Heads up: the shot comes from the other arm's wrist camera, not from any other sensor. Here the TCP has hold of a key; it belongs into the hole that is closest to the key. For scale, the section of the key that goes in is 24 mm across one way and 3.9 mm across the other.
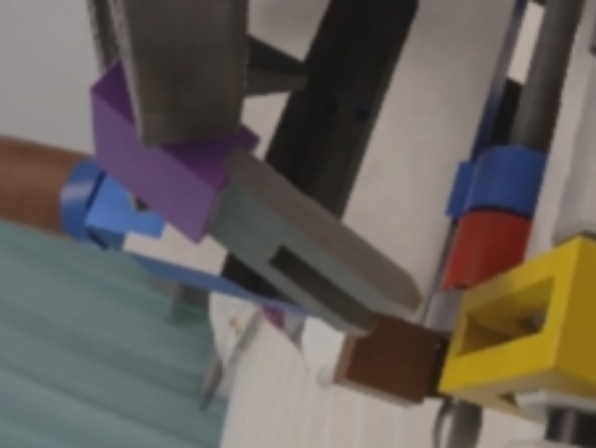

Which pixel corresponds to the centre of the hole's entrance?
[500, 320]

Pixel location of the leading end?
[390, 320]

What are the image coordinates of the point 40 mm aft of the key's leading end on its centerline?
[127, 119]

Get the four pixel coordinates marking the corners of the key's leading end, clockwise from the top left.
[369, 325], [428, 295], [416, 315], [359, 341]

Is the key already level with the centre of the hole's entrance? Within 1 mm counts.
No

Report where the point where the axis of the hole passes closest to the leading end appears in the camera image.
[411, 287]

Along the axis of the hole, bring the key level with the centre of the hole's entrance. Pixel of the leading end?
[476, 351]

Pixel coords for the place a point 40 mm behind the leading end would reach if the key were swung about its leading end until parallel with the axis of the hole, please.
[78, 197]

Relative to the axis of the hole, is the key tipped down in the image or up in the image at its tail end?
Up

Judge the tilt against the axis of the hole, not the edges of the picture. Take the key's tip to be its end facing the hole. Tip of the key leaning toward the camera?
Yes

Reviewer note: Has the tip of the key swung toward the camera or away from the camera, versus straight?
The tip has swung 4° toward the camera.

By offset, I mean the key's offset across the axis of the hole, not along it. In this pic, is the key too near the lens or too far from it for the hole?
Too far

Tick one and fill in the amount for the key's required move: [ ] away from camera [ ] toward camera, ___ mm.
Toward camera, 4 mm

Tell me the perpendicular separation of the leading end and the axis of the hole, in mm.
6 mm
